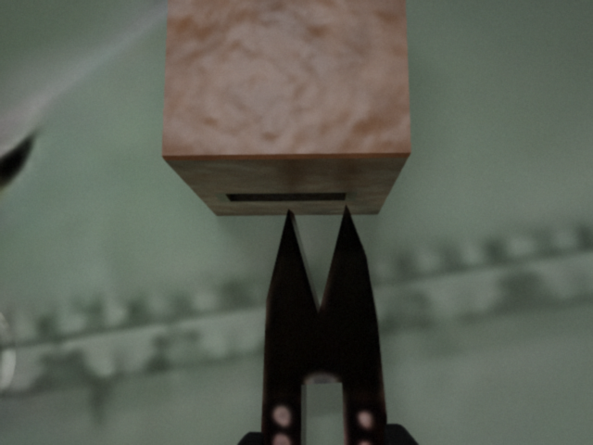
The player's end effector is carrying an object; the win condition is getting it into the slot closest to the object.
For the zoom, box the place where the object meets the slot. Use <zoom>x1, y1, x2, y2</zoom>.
<zoom>130, 85, 490, 445</zoom>
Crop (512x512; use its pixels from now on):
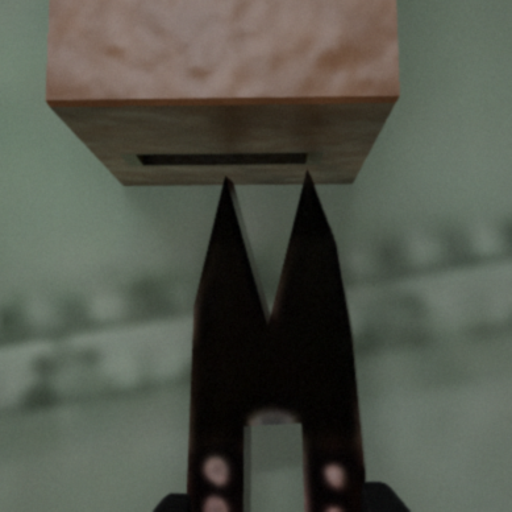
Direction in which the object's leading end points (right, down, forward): [-0.01, -0.99, 0.15]
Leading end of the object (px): (269, 174)
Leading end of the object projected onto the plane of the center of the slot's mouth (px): (269, 163)
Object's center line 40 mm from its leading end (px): (274, 477)
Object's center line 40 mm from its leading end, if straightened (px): (272, 479)
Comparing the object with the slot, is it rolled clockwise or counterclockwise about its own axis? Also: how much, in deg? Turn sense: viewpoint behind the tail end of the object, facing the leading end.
Counterclockwise, 8 degrees
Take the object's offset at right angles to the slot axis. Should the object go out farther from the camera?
No
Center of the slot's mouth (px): (222, 159)
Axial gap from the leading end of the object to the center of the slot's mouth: 1.6 mm
